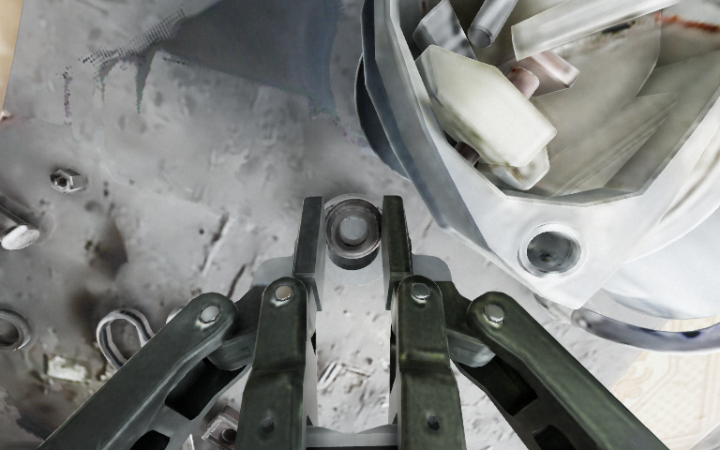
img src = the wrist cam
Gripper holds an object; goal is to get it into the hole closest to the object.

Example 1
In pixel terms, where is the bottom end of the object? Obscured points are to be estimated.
[353, 226]
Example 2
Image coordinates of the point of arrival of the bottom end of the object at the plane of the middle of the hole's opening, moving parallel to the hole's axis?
[353, 219]
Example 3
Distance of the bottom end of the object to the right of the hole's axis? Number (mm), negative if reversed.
0.3
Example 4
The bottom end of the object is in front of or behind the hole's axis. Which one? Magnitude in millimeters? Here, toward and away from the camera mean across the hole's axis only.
in front, 12.7 mm
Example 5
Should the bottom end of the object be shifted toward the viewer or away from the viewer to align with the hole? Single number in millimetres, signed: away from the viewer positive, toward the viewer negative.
12.7
